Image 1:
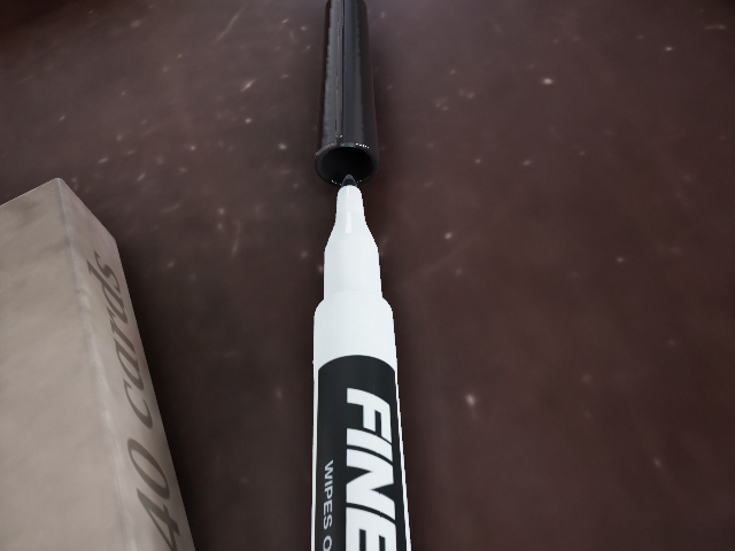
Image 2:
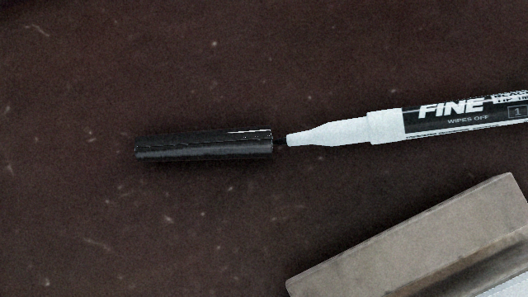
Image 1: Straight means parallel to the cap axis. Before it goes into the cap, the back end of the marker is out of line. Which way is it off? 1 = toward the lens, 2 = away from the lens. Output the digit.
1
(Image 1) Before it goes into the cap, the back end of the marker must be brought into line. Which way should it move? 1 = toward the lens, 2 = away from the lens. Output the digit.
2
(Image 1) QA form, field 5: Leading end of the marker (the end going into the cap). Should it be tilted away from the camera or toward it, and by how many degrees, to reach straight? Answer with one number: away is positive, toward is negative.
-11°
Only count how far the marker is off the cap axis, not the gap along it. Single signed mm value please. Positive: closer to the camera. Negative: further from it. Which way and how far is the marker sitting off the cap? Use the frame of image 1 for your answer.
-2.2
